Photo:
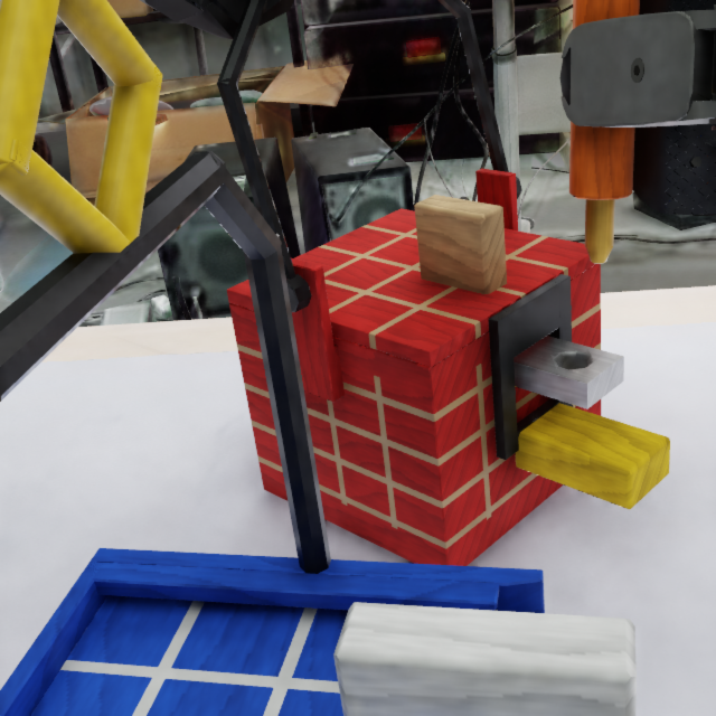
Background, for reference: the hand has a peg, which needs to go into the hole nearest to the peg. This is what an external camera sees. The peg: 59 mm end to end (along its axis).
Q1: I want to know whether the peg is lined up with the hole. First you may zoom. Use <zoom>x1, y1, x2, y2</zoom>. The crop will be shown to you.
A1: <zoom>380, 100, 710, 430</zoom>
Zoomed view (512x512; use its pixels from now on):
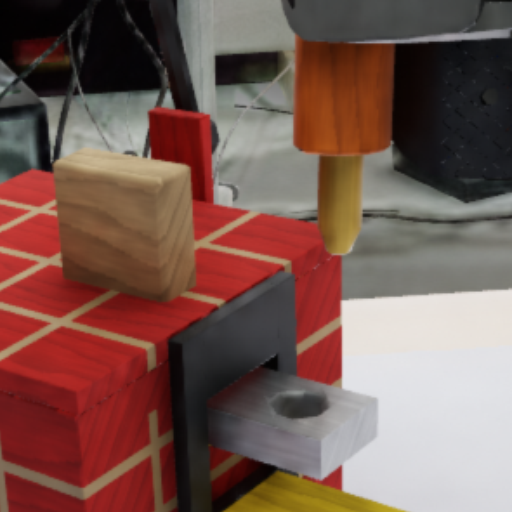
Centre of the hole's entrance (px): (298, 404)
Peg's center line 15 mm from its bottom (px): (341, 151)
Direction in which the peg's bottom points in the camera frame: [0.03, 0.97, 0.26]
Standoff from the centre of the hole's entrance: 23 mm
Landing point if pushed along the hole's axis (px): (339, 388)
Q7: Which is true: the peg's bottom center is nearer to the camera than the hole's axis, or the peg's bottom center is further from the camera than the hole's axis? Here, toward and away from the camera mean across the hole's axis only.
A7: Further
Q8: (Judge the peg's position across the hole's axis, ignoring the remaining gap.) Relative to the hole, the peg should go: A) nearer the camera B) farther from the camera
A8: A
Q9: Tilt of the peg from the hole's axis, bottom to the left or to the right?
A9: Left
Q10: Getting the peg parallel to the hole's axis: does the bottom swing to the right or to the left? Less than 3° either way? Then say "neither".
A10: neither
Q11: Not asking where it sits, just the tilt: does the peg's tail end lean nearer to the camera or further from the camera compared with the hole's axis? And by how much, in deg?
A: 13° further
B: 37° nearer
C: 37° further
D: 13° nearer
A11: A
